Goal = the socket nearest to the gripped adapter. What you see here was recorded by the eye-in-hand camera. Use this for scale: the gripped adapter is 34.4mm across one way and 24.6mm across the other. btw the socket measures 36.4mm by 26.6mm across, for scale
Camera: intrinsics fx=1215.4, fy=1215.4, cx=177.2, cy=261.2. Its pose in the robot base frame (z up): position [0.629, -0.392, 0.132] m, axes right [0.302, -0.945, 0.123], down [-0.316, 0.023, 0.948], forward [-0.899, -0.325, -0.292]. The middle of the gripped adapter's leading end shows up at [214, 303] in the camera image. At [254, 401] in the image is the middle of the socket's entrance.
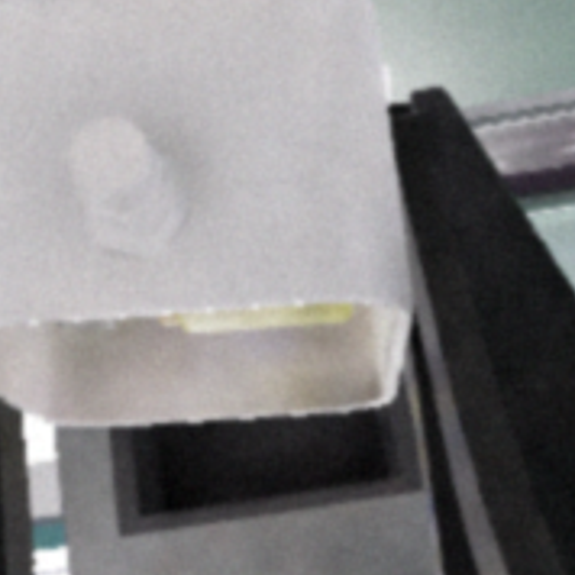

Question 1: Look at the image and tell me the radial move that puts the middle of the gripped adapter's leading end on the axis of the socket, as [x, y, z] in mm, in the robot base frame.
[0.2, -0.5, 2.3]

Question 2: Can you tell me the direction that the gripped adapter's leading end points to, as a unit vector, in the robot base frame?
[-0.90, -0.43, -0.01]

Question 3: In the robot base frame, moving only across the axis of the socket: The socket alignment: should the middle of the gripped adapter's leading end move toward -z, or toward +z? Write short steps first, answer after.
Move to the right ≈ 0.9 mm, along [0.42, -0.90, 0.12]
Move toward the bottom of the picture ≈ 2.2 mm, along [-0.05, 0.11, 0.99]
z: 0.9 × 0.12 + 2.2 × 0.99 = 2.3 mm
Answer: +z

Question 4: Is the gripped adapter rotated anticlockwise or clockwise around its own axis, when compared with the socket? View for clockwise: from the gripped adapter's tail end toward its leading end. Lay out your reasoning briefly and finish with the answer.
Across its leading end, its midline runs from [78, 313] to [353, 292]
Matched to the socket, that would run from [79, 326] to [351, 279]
So it's rolled about 6° clockwise
Answer: Clockwise

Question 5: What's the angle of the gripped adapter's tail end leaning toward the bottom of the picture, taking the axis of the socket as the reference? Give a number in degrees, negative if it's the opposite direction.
1

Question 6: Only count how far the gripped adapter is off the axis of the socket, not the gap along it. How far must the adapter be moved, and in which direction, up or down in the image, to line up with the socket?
2.2 mm down

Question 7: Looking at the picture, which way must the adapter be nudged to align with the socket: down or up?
Down

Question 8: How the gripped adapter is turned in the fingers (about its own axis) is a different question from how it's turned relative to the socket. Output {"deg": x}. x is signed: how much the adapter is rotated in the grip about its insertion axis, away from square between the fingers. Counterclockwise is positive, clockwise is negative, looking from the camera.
{"deg": -3}

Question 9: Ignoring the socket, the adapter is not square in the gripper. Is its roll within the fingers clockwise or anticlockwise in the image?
Clockwise

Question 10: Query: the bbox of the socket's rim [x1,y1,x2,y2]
[115, 289, 401, 517]

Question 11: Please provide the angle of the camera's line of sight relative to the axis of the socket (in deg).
10°

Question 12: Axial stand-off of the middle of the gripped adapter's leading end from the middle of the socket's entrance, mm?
Unclear when looking along the axis: about 36 to 54 mm. A side view would help.

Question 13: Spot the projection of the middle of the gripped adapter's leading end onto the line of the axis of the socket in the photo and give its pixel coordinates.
[222, 323]

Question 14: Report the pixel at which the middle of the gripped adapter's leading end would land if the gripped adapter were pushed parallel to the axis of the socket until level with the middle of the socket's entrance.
[248, 386]
